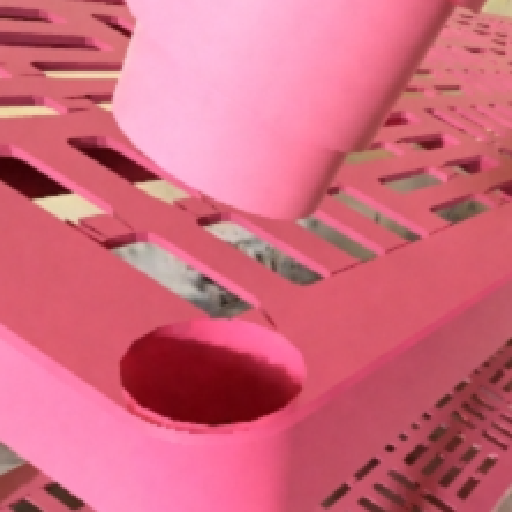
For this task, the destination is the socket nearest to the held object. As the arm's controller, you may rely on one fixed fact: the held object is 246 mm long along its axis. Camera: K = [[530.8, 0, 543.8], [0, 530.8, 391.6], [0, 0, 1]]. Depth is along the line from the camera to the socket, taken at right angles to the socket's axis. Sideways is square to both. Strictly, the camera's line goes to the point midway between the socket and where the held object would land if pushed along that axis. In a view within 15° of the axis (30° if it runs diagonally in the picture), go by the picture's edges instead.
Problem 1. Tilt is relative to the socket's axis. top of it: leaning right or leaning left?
right
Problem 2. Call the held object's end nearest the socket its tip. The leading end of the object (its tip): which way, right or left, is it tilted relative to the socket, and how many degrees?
Left, 19°
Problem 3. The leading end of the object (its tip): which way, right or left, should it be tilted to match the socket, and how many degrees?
Right, 19°
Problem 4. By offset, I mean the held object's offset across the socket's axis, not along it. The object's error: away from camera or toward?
Toward the camera.
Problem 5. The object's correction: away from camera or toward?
Away from the camera.
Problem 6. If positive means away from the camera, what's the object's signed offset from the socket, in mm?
-3 mm
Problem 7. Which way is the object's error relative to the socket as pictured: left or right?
Right
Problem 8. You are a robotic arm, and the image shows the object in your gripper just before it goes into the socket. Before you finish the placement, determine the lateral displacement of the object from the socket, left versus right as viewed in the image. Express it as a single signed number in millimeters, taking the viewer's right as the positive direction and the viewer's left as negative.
+1 mm
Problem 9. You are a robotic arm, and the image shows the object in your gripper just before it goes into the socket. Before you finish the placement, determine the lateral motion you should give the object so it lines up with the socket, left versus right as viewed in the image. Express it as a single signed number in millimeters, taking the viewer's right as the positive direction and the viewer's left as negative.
-1 mm
